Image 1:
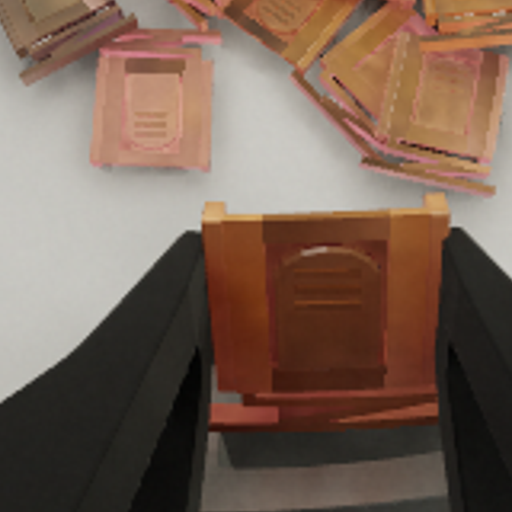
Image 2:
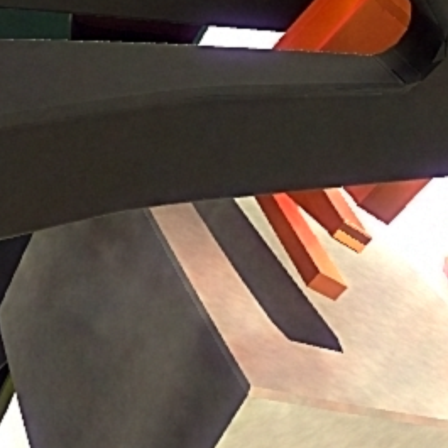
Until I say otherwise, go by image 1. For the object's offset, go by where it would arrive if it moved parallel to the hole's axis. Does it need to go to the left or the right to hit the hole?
right
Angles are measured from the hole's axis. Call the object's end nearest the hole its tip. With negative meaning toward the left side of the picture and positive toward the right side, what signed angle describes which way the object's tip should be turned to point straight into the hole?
+6°
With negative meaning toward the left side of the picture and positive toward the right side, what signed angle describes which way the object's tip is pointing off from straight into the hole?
-6°
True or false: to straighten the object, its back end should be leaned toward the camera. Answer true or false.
true
